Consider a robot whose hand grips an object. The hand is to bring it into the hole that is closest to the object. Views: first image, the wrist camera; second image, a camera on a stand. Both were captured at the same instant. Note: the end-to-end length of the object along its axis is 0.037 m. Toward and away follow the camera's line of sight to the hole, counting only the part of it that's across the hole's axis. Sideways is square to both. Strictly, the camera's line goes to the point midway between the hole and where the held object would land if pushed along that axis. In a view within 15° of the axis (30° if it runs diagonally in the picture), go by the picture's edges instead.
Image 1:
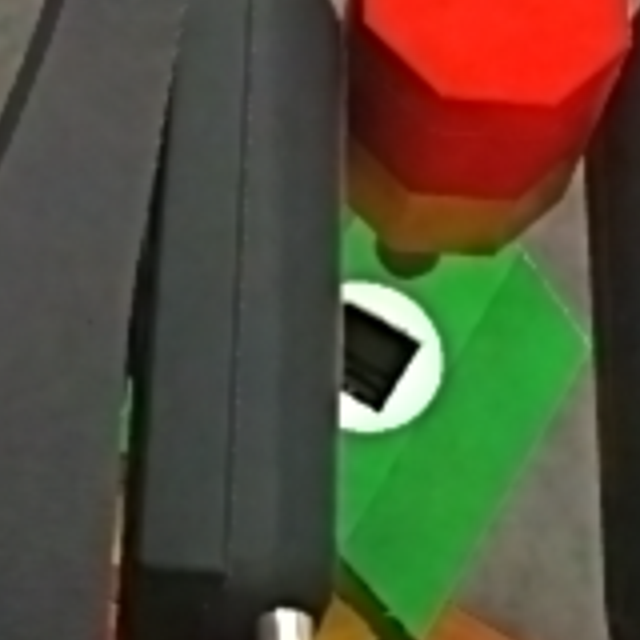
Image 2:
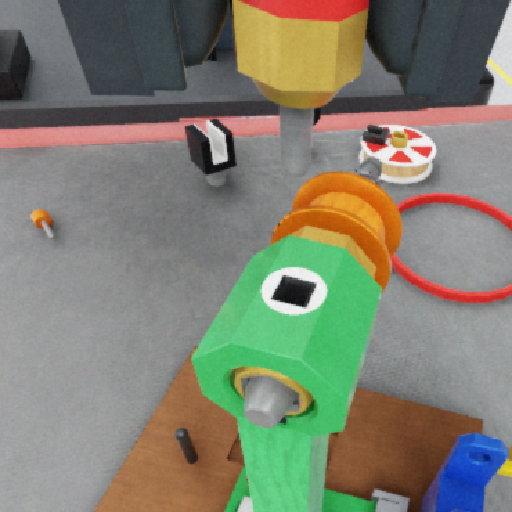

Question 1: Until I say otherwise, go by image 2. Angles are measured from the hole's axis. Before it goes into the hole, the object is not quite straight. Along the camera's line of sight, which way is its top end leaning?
Toward the camera

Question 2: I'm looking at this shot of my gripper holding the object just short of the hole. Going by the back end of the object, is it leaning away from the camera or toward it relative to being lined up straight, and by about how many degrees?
Toward the camera, 2°

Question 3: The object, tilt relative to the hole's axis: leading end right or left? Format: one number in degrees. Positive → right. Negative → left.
-1

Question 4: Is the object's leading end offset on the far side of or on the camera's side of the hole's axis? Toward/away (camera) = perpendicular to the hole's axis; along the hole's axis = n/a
far side
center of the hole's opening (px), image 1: (363, 355)
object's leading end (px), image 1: (404, 258)
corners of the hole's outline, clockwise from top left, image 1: (348, 303), (418, 344), (378, 408), (307, 366)
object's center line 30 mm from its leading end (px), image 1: (477, 45)
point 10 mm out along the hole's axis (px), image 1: (383, 308)
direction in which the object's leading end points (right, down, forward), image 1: [-0.11, 0.51, 0.85]
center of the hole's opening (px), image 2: (294, 290)
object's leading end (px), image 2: (295, 172)
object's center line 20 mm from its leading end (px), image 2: (297, 37)
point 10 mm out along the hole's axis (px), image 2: (293, 252)
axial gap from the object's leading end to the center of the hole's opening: 25.0 mm
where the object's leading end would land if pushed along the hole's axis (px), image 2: (296, 280)
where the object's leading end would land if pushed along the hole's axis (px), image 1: (351, 384)

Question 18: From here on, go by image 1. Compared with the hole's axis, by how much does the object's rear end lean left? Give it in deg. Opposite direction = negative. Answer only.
2

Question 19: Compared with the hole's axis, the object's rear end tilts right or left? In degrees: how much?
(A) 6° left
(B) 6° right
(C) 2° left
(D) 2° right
C
